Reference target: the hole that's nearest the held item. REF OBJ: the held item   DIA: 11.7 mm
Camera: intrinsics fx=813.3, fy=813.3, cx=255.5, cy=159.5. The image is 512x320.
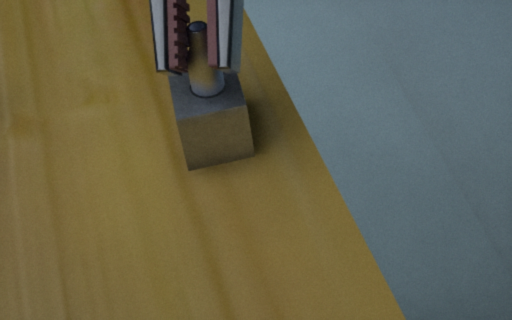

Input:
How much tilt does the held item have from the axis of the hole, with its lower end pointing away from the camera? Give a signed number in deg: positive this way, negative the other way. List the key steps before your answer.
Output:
Lower end at (208, 86)
20 mm back along its center line: (199, 39)
If it were straight, that would be at (198, 40)
The difference has a component of 1.1 px further from the camera
At about 1.76 px/mm, that's 1.1 / 1.76 = 0.6 mm
Its rear end leans asin(0.6 / 20) = 2° that way, so its lower end points nearer to the camera
Final answer: -2
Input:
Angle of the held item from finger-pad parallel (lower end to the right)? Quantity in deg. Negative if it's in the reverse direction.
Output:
0
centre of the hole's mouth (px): (208, 85)
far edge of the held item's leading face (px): (206, 76)
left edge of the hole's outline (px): (189, 89)
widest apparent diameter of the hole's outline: 39 px
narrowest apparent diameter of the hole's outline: 24 px
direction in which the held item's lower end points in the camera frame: [0.11, 0.73, 0.68]
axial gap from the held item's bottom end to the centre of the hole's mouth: 1.1 mm
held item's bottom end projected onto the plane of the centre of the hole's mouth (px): (208, 88)
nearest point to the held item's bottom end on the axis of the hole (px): (208, 83)
